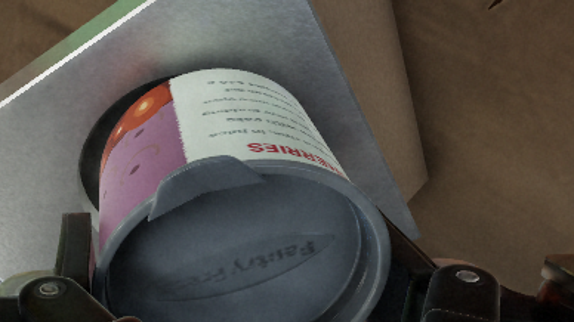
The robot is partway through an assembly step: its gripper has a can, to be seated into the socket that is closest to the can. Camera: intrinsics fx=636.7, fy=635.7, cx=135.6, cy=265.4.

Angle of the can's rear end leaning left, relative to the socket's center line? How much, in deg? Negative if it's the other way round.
-1
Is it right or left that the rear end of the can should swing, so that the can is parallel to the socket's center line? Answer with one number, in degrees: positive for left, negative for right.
1
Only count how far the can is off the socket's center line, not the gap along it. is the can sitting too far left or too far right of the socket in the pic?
too far right
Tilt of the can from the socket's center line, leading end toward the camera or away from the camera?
toward
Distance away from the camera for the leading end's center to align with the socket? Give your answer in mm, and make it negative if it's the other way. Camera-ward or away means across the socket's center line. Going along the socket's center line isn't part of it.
5
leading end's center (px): (206, 169)
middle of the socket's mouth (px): (186, 179)
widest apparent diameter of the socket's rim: 221 px
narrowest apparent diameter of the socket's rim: 188 px
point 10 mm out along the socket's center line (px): (189, 197)
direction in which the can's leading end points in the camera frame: [-0.06, -0.65, 0.76]
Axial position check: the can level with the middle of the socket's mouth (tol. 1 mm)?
no
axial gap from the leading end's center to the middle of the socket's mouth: 5 mm
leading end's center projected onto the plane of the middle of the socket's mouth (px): (204, 161)
